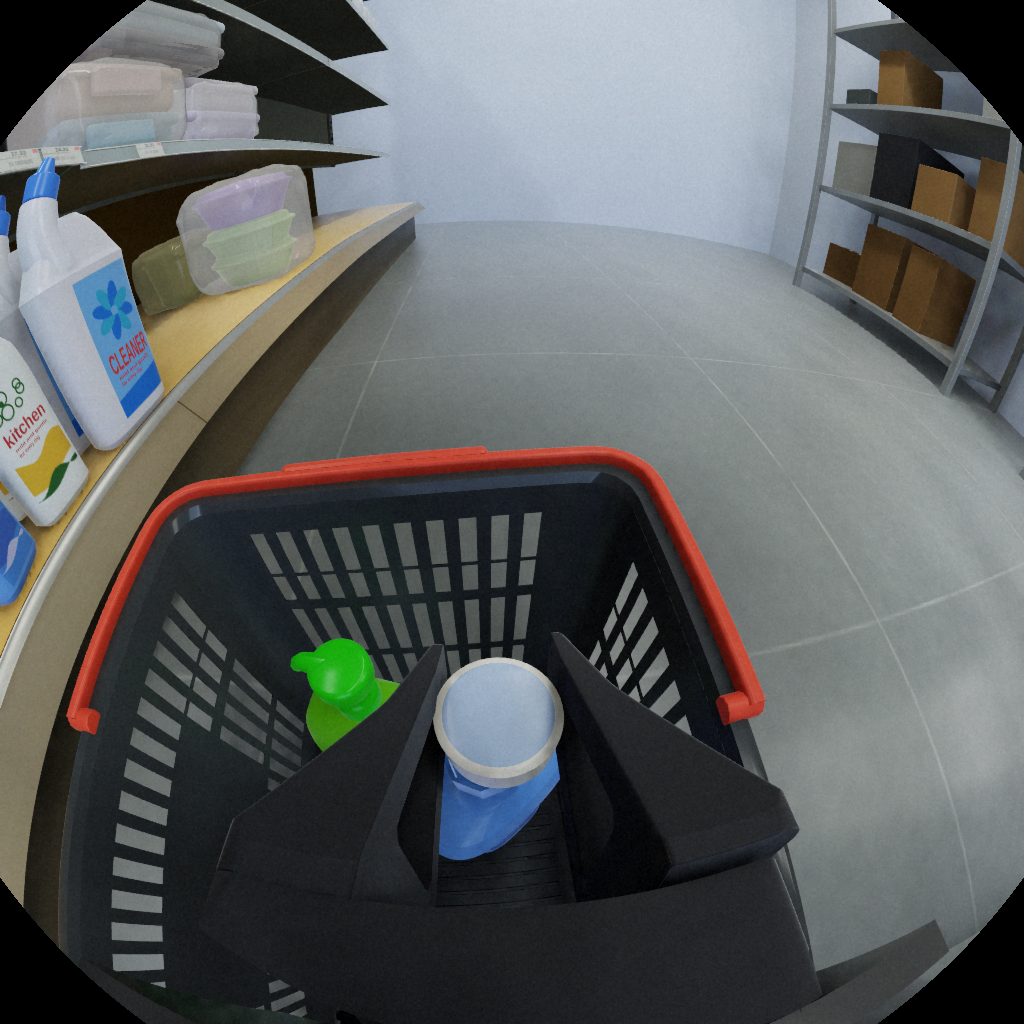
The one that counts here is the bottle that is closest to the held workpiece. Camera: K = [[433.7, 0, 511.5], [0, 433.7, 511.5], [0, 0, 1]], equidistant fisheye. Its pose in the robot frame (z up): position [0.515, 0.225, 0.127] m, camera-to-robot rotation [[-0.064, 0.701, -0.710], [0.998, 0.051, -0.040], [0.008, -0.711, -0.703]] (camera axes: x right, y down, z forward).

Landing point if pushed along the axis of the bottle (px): (500, 753)
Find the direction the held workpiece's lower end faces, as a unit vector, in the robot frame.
[-0.03, -0.01, -1.00]
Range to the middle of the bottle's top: 14.0 cm
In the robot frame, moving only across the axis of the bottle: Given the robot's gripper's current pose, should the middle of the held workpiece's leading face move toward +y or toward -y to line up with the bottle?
-y
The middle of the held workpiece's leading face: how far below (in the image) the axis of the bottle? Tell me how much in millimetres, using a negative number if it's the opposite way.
-0.5
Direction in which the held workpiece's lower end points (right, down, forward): [-0.01, 0.69, 0.72]
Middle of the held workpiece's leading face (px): (499, 736)
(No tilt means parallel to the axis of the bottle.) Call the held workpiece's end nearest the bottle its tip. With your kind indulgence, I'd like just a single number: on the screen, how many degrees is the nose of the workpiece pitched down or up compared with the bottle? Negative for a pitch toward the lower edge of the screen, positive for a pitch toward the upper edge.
+2°
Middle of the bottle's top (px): (480, 754)
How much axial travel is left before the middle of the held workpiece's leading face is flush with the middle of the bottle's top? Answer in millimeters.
Can't tell exactly when looking along the axis: probably 14 to 29 mm. A look from the side would settle it.
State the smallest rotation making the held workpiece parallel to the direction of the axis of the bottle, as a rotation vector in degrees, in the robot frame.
[0, -2, 0]
